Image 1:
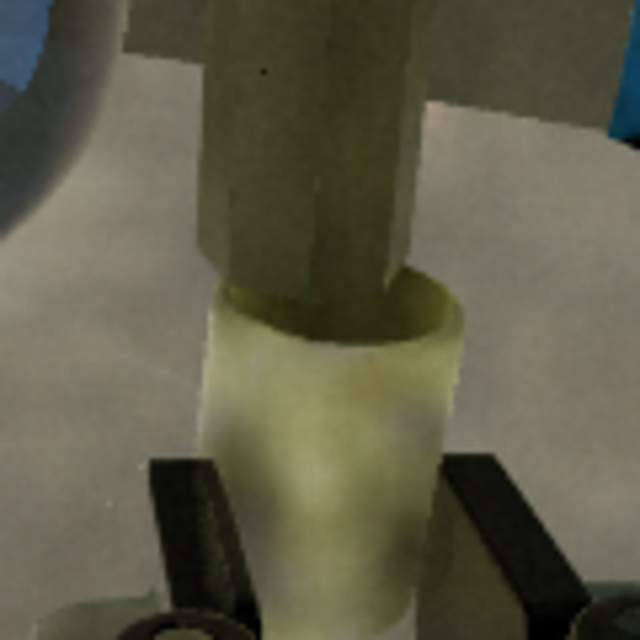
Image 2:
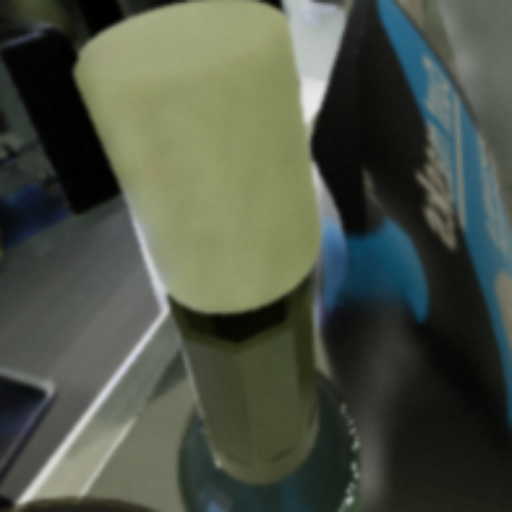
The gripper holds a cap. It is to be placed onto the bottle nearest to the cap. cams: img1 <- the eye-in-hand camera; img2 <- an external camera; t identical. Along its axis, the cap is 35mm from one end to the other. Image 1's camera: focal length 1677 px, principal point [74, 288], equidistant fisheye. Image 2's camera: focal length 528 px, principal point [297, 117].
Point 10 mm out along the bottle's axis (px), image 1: [295, 338]

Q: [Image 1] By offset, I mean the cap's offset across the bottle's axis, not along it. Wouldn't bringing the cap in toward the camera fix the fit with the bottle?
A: No

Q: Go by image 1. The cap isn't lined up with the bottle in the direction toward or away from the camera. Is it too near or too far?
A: Too near
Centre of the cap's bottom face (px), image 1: [341, 294]
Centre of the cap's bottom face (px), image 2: [240, 246]
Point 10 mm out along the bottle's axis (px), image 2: [229, 238]
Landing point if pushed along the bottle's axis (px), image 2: [243, 260]

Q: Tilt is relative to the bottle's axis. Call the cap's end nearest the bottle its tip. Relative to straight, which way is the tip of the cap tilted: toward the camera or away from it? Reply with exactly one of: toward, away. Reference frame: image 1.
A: away
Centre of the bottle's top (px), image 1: [302, 250]
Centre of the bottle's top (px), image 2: [238, 287]
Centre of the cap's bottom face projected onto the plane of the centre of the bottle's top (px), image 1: [343, 266]
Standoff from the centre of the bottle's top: 3.0 mm
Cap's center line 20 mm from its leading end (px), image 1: [320, 471]
